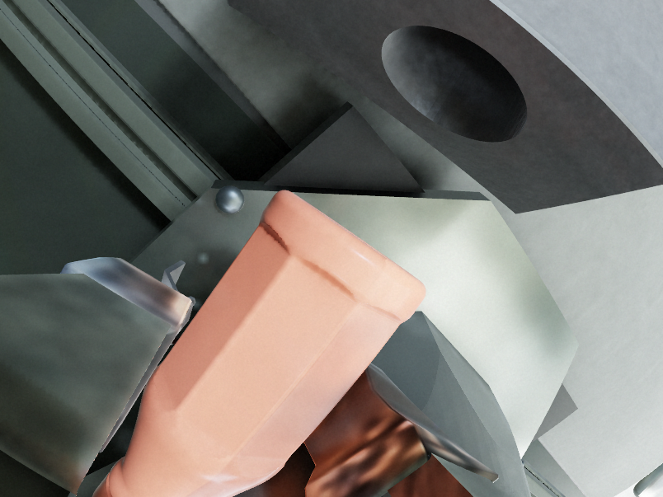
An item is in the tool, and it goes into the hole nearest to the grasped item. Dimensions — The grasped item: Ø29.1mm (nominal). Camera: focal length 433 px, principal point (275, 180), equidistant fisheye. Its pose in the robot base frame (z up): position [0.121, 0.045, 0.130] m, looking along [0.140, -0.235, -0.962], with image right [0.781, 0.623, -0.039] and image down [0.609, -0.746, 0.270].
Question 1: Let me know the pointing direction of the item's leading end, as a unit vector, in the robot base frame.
[-0.06, 0.97, -0.24]

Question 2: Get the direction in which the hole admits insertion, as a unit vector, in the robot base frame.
[0.00, 0.92, -0.39]

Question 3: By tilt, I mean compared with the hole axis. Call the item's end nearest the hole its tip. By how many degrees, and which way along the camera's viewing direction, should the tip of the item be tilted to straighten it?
10° away from the camera

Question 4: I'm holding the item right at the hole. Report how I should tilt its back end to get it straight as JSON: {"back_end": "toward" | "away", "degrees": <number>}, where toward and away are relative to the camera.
{"back_end": "toward", "degrees": 10}
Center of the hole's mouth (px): (451, 88)
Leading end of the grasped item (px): (356, 236)
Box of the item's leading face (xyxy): [281, 185, 430, 288]
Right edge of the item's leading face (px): (429, 287)
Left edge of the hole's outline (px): (381, 46)
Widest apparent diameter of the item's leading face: 181 px
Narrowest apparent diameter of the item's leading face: 3 px
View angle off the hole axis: 58 degrees
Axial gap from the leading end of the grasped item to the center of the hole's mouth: 32 mm
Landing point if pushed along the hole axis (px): (451, 88)
